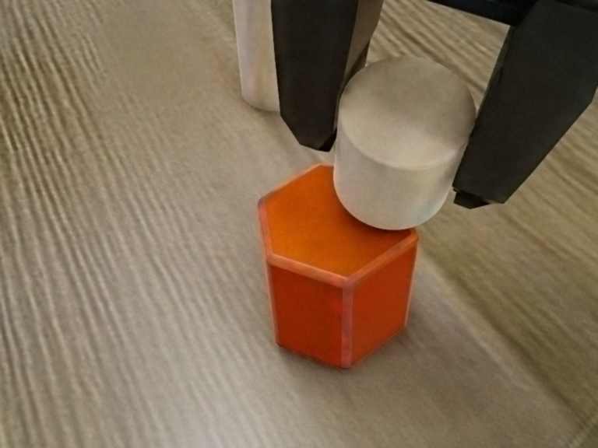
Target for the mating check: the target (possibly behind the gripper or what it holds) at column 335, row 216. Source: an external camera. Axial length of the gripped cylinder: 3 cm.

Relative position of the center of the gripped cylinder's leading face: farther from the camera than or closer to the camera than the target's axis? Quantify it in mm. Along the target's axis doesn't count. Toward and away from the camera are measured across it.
7.9 mm farther
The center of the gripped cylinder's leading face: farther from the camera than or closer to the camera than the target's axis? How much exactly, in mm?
7.9 mm farther
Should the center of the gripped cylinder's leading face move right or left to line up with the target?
Left
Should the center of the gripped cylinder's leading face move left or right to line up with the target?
Left
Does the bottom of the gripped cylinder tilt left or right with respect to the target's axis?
Left
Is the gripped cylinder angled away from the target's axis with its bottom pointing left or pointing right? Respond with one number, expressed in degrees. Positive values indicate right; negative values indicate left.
-3
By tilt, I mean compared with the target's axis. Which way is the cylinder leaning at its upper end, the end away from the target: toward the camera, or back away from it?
Toward the camera
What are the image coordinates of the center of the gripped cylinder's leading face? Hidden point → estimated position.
(390, 178)
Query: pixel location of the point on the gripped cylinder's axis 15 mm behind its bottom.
(397, 147)
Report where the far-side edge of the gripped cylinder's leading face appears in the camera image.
(393, 130)
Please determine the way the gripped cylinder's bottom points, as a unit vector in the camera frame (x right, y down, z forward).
[0.02, 0.42, 0.91]
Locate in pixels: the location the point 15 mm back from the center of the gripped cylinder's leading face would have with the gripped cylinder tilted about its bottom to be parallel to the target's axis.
(395, 132)
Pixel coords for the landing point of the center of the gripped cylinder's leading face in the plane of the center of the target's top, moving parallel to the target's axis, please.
(389, 196)
